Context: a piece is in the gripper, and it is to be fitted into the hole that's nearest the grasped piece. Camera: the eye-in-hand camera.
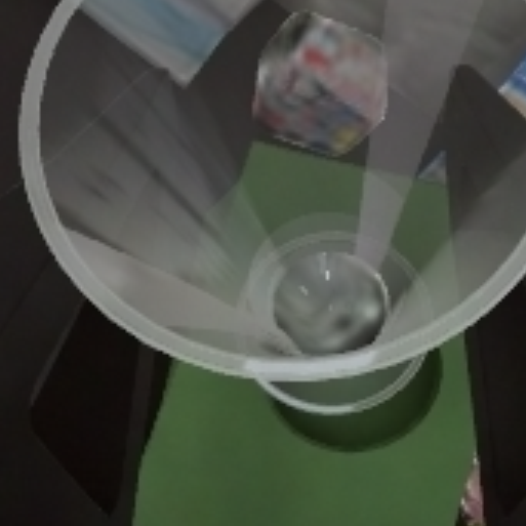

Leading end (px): (333, 321)
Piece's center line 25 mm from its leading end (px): (330, 306)
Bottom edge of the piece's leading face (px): (334, 414)
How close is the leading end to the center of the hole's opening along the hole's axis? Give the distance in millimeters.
Unclear from nearly end-on: probably 18 to 42 mm. A look from the side would settle it.
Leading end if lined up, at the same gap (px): (354, 369)
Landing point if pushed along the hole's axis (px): (333, 329)
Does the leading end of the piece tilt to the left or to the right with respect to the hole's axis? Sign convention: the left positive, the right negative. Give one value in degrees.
-1
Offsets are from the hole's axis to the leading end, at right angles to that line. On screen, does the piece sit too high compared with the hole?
Yes
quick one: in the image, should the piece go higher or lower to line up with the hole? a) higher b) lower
b
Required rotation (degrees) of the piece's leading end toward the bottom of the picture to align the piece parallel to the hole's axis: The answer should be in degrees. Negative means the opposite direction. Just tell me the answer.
-4
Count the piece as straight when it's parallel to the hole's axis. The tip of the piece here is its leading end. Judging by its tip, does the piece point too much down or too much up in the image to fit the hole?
down
